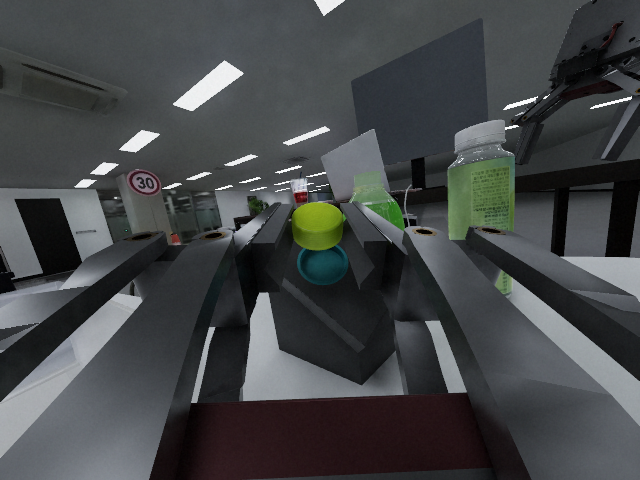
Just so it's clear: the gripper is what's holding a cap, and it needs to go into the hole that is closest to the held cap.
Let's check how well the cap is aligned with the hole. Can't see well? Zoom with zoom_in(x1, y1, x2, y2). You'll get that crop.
zoom_in(250, 200, 370, 320)
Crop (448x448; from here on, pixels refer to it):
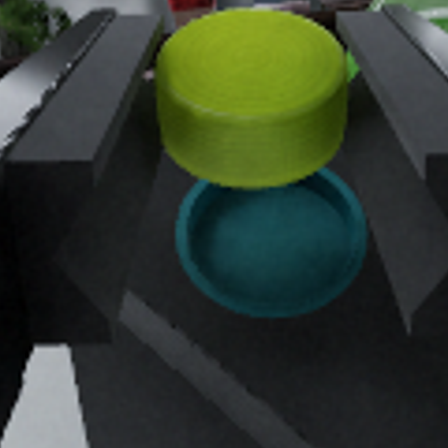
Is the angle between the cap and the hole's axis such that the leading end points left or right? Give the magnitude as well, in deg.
1 degree right
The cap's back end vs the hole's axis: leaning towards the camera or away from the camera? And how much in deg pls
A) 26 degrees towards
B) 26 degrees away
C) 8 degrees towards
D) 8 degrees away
D
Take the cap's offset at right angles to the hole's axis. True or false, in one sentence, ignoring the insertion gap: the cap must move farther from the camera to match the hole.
False, it must not move farther from the camera.
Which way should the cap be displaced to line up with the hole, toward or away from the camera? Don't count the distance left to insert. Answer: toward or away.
toward
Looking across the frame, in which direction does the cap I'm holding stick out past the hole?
To the left.
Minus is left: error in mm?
-4 mm
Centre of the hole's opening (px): (271, 228)
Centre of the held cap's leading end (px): (252, 120)
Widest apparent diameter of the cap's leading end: 186 px
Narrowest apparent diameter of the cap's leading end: 123 px
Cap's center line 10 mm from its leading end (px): (251, 72)
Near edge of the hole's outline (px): (270, 307)
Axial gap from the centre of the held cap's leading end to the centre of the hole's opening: 31 mm
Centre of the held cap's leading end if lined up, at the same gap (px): (275, 128)
